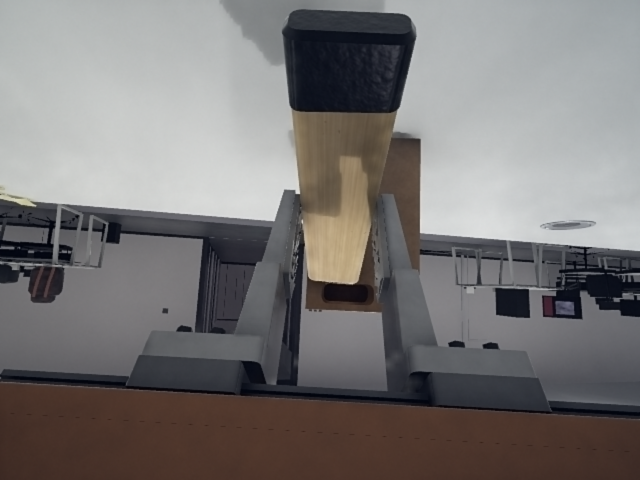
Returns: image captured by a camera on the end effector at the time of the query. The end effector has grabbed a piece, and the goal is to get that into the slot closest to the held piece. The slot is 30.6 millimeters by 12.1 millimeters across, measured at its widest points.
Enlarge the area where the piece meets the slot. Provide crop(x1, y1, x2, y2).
crop(190, 130, 470, 410)
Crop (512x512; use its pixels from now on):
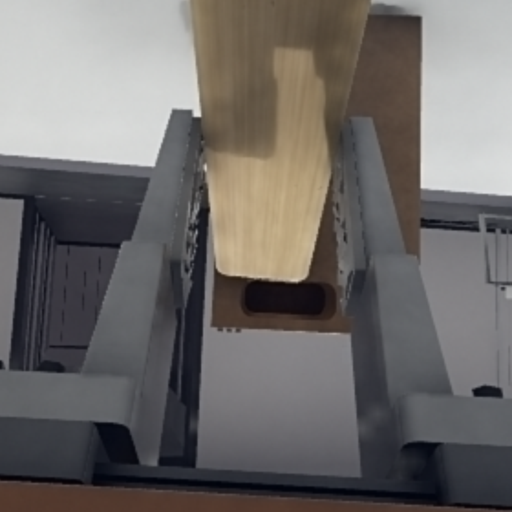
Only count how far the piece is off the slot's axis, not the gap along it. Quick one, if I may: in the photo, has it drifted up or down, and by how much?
Up, 10.7 mm
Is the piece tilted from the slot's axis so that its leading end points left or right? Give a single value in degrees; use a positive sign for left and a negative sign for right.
+1.9
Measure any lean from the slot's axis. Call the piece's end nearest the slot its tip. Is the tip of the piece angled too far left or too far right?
Too far left
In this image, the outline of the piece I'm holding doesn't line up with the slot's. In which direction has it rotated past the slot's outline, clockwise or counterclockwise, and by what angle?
Clockwise, 2.1°.
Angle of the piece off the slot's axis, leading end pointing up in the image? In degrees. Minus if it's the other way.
-21.4
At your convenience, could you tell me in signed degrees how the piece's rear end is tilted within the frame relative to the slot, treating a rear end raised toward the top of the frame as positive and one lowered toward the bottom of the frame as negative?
+21.4°
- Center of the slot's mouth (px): [288, 299]
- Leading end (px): [262, 265]
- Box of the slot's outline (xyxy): [240, 278, 336, 320]
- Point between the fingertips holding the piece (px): [270, 143]
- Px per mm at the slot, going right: 3.1
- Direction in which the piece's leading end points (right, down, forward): [0.01, 0.49, 0.87]
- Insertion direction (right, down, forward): [0.04, 0.14, 0.99]
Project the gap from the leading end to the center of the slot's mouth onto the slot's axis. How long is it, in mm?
Unclear when looking along the axis: roughly 0 to 21 mm. A side view would help.
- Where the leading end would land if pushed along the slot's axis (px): [262, 266]
